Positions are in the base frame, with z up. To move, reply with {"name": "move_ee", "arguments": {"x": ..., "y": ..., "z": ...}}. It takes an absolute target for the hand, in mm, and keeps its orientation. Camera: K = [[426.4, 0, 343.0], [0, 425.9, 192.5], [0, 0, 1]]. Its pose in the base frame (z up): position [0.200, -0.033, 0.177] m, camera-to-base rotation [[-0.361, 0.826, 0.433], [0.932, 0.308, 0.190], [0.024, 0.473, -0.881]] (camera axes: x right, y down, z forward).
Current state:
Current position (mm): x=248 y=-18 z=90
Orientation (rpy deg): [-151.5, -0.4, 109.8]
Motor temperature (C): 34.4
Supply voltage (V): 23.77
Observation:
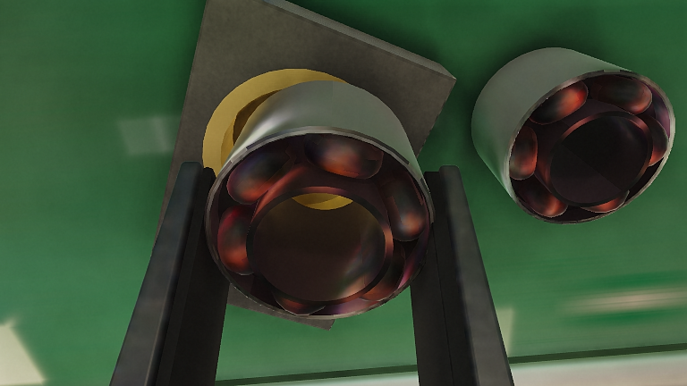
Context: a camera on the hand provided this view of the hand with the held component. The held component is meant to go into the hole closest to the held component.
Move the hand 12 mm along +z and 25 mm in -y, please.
{"name": "move_ee", "arguments": {"x": 248, "y": -43, "z": 102}}

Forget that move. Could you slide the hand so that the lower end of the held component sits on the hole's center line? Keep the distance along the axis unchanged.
{"name": "move_ee", "arguments": {"x": 257, "y": -23, "z": 90}}
